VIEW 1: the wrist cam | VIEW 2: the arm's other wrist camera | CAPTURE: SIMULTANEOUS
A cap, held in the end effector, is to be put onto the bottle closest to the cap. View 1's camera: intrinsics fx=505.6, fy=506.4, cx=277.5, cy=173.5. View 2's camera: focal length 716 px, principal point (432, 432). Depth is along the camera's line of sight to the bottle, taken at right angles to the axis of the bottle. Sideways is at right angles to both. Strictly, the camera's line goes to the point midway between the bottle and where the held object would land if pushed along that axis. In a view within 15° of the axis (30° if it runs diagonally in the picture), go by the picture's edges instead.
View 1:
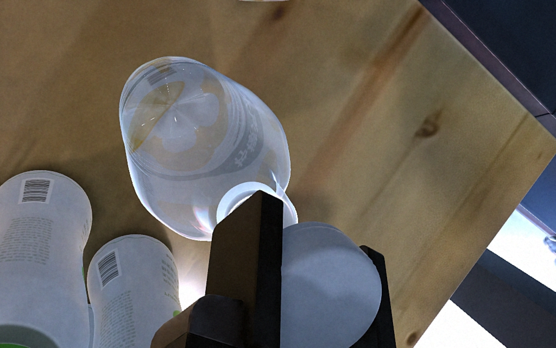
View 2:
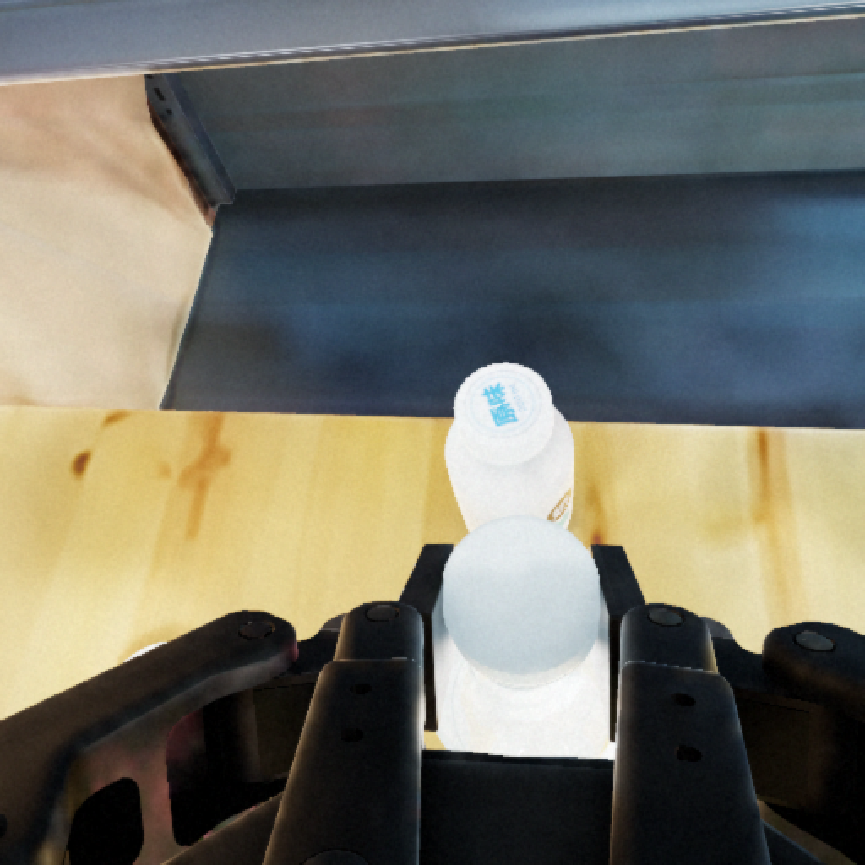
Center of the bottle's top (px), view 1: (260, 228)
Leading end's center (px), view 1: (302, 276)
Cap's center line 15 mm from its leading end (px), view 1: (327, 307)
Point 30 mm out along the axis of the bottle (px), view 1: (295, 277)
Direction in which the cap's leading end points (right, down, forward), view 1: [-0.33, -0.29, 0.90]
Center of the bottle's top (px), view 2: (518, 639)
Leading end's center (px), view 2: (523, 608)
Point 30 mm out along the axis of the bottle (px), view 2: (511, 611)
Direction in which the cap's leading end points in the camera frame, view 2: [0.16, 0.45, 0.88]
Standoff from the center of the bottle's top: 29.0 mm
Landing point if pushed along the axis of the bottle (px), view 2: (528, 636)
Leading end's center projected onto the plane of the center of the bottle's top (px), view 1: (267, 229)
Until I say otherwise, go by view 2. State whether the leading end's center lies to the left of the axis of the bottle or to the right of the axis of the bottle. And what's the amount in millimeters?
Right, 2.3 mm
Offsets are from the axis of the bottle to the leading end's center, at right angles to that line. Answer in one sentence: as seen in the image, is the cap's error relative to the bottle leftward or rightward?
Its error is rightward.
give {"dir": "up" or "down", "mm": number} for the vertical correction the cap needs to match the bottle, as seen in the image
{"dir": "down", "mm": 0.6}
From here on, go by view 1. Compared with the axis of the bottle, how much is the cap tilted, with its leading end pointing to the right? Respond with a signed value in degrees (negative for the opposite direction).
-1
